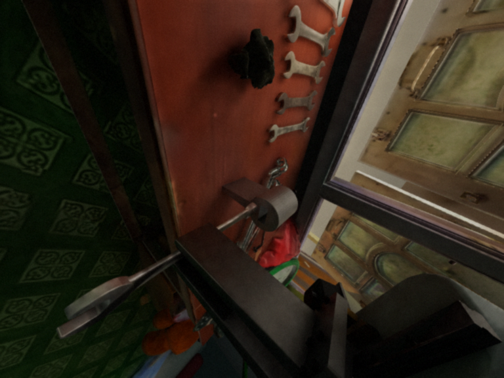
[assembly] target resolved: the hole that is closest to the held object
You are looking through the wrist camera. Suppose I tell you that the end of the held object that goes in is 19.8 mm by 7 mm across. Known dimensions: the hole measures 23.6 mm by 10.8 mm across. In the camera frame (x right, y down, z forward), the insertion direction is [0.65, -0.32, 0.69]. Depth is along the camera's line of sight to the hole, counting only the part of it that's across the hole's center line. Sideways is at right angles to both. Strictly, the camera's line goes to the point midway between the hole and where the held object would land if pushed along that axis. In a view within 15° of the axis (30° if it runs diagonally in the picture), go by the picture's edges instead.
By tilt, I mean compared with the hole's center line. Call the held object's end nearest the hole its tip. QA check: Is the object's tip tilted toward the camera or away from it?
The tip is tilted 13° away from the camera.

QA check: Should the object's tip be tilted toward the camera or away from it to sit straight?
The tip should be tilted 13° toward the camera.

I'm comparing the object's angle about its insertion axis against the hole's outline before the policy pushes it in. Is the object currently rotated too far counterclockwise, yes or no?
No.

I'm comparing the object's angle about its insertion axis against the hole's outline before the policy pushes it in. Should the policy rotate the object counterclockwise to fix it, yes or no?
Yes.

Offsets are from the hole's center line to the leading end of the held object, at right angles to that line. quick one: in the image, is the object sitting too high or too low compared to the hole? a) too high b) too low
a

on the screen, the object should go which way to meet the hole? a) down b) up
a
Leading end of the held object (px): (253, 208)
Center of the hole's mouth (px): (262, 215)
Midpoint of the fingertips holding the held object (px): (191, 241)
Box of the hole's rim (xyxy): [257, 204, 267, 224]
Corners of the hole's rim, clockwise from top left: (260, 204), (267, 209), (264, 224), (257, 220)
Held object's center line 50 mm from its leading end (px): (226, 225)
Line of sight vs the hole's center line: 48°
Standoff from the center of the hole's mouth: 6.3 mm
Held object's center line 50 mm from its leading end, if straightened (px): (220, 228)
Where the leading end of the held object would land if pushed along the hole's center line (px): (257, 205)
